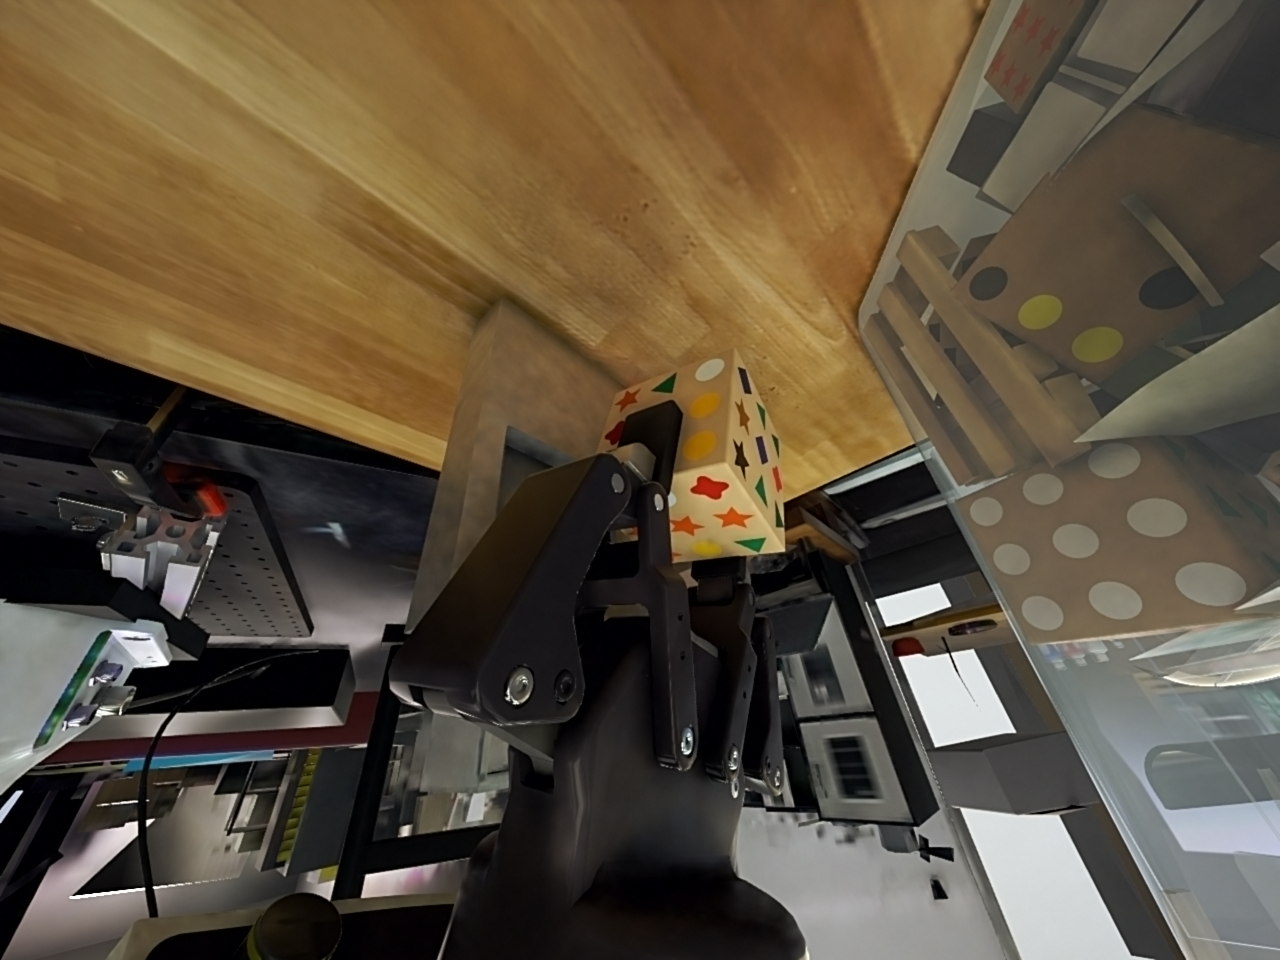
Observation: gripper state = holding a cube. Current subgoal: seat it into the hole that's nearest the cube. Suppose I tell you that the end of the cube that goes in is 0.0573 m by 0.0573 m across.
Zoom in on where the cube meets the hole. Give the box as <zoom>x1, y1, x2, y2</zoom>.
<zoom>440, 340, 820, 720</zoom>
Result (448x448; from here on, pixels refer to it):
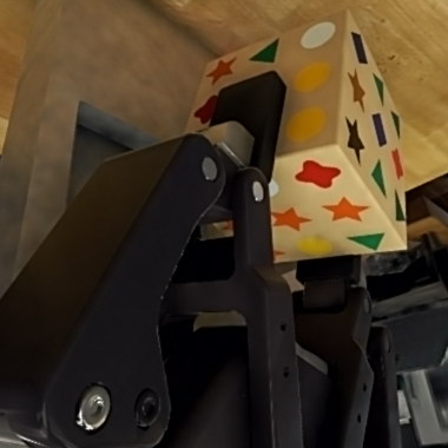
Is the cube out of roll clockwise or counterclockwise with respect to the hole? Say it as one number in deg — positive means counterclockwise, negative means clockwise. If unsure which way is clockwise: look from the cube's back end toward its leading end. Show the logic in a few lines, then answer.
Across its leading end, its midline runs from x=214, y=229 to x=243, y=111
Matched to the hole, that would run from x=224, y=236 to x=235, y=103
So it's rolled about 12° clockwise
Final answer: -12
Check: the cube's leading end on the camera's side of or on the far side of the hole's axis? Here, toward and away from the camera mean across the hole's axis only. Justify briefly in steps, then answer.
Leading end at x=230, y=165, hole at x=146, y=201
Gap along the axis ≈ 22.4 mm
Pushed straight in, it lands at x=190, y=188
Its miss has a component of 44.3 px away from the camera
Scale that way ≈ 1.71 px/mm
Offset = 44.3 / 1.71 = 25.9 mm
Final answer: far side
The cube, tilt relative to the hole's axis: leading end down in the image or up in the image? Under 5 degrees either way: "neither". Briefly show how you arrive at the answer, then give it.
Leading end at x=230, y=165
50 mm back along its center line: x=356, y=135
If it were straight, that would be at x=342, y=100
The difference has a component of 36.7 px down in the image
At about 3.06 px/mm, that's 36.7 / 3.06 = 12.0 mm
Its back end leans asin(12.0 / 50) = 14° that way, so its leading end points up in the image
Final answer: up
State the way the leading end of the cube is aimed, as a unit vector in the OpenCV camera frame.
[-0.83, 0.19, 0.53]
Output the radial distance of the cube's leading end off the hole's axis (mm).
26.2
